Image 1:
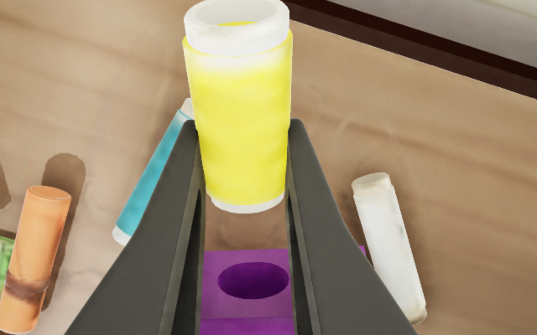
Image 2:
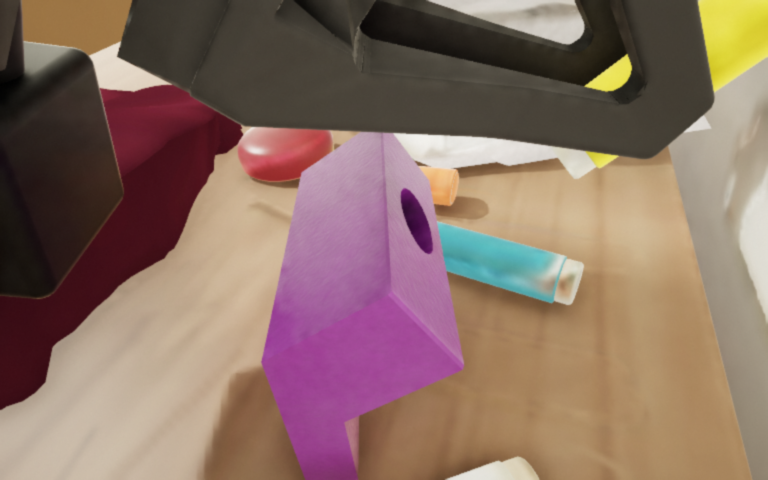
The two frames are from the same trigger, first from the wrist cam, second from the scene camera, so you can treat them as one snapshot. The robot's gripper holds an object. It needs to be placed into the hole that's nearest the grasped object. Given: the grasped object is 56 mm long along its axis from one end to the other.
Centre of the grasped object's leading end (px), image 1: (247, 197)
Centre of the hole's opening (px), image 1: (253, 280)
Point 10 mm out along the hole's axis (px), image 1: (251, 260)
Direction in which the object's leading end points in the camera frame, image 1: [0.01, 0.63, 0.77]
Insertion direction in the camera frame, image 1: [0.03, 0.73, 0.68]
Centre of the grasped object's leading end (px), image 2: (553, 153)
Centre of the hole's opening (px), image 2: (416, 219)
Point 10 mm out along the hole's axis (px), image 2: (453, 197)
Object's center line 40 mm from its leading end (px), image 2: (746, 15)
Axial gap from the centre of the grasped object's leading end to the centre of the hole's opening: 32.9 mm
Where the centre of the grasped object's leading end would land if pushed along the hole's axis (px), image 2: (423, 228)
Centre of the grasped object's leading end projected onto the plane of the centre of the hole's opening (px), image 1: (253, 271)

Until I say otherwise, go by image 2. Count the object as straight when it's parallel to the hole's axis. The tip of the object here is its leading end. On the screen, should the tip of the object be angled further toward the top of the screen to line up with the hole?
Yes

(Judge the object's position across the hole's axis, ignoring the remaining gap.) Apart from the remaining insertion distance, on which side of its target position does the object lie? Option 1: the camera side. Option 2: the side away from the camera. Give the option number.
2

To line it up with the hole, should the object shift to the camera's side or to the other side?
the camera's side

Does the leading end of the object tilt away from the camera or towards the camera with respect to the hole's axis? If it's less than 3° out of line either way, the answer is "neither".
Away

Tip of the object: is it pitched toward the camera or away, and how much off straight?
Away, 5°
